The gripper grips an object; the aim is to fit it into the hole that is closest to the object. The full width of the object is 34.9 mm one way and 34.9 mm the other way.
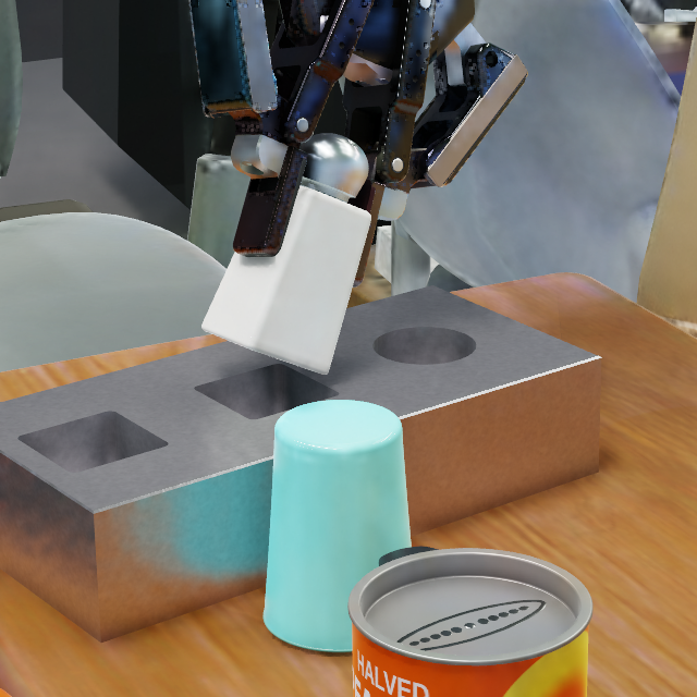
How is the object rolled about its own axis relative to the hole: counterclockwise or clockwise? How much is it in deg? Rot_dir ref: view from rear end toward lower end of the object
clockwise, 4°
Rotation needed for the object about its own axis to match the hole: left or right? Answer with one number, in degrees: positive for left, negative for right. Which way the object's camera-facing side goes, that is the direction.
-4
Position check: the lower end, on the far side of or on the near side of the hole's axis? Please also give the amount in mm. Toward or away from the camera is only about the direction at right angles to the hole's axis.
far side, 8.2 mm
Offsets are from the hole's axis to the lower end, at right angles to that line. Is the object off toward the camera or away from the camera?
away from the camera
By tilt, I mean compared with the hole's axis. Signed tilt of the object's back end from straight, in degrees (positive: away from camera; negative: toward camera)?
+20°
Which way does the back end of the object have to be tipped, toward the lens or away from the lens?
Toward the lens
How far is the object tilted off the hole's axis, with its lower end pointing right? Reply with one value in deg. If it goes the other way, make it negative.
-22
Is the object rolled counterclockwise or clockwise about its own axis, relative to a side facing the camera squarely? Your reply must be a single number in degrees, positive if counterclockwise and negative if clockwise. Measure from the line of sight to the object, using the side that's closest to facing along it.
34
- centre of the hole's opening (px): (266, 390)
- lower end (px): (263, 352)
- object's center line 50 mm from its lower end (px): (313, 215)
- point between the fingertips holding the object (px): (295, 270)
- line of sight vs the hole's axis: 68°
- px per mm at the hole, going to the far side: 1.1
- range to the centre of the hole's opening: 80.7 cm
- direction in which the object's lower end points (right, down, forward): [-0.34, 0.94, 0.01]
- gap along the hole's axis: 10.9 mm
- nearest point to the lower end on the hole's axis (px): (265, 361)
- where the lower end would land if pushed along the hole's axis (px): (264, 381)
